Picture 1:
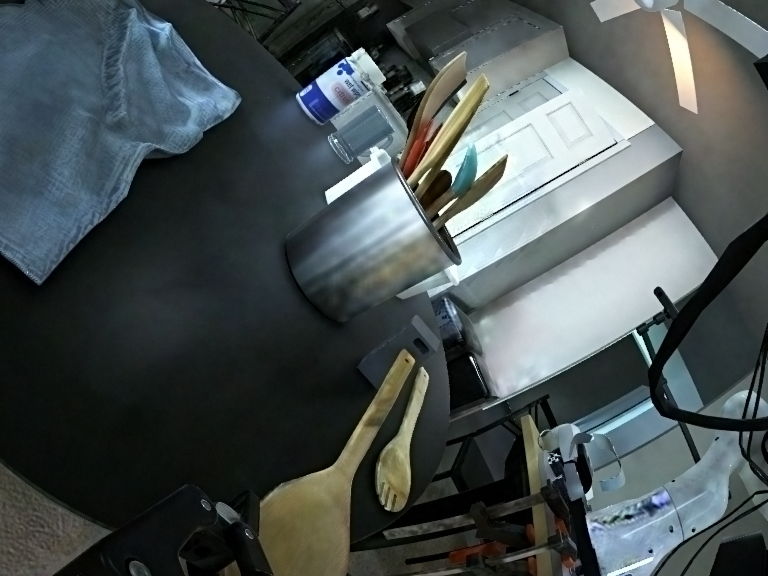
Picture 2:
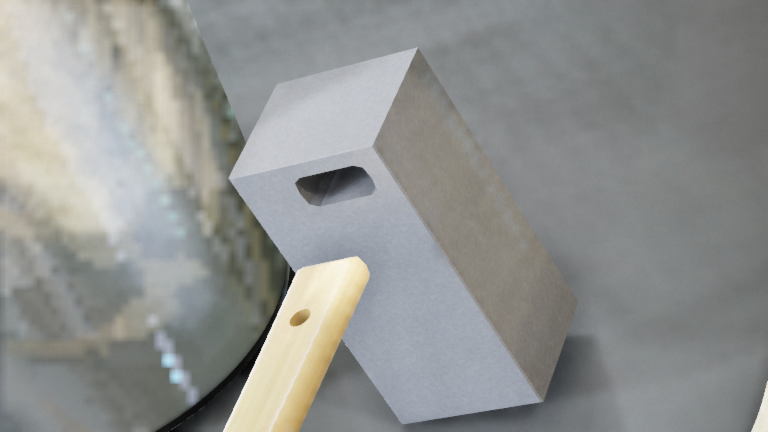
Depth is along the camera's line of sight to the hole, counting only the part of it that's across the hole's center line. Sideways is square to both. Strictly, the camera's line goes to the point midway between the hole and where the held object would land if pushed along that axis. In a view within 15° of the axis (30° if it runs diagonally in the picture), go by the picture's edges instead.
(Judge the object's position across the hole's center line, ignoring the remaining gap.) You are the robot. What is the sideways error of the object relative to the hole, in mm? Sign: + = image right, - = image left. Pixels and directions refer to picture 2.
+8.1 mm
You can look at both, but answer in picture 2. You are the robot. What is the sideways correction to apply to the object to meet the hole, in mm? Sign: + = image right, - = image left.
-8.1 mm
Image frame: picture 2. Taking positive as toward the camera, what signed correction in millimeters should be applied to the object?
+10.8 mm
